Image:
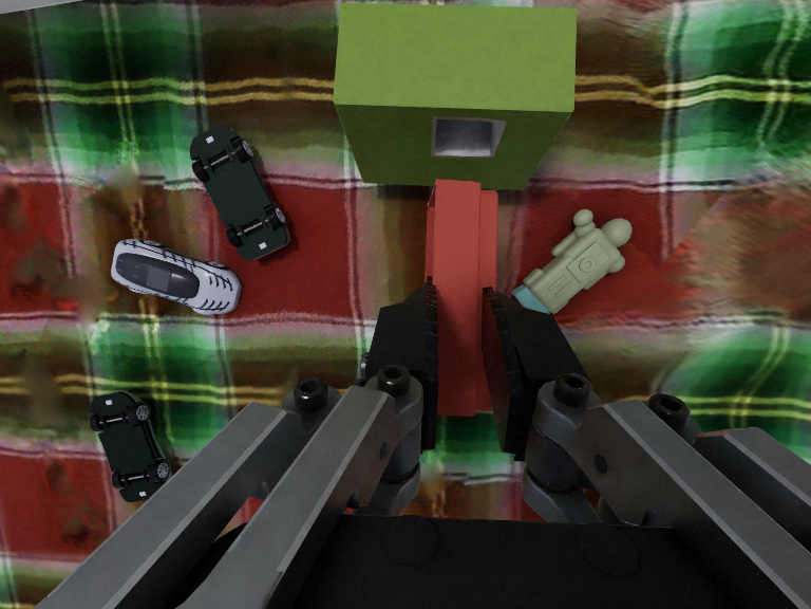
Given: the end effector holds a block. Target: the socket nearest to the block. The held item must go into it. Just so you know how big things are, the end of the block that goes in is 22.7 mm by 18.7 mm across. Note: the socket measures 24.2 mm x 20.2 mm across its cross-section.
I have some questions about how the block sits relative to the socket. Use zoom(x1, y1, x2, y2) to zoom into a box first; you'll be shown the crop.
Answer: zoom(210, 0, 690, 480)
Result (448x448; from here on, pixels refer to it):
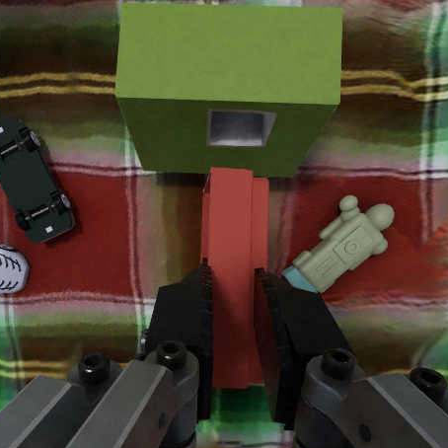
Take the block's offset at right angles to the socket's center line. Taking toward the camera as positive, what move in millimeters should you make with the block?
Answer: -5.6 mm
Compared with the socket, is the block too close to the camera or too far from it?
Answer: Too close
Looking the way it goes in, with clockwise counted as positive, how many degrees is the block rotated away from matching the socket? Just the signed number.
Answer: +6.1
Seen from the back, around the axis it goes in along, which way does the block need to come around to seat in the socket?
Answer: Counterclockwise
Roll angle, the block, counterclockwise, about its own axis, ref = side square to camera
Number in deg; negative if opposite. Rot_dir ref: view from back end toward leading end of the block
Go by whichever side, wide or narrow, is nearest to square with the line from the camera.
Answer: -10.5
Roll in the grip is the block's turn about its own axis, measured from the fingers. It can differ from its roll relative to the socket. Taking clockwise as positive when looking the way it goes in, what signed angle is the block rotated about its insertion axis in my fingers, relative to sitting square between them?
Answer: 5.9°
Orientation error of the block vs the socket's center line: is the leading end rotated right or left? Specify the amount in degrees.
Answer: left, 1.2°
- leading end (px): (234, 182)
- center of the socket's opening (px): (238, 130)
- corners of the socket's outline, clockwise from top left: (211, 111), (273, 113), (261, 146), (209, 144)
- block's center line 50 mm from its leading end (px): (229, 330)
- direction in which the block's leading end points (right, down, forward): [0.04, -0.99, 0.10]
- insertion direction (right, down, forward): [0.06, -0.99, 0.09]
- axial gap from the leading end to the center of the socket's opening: 21.3 mm
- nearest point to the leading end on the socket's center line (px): (235, 187)
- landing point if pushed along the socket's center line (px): (237, 122)
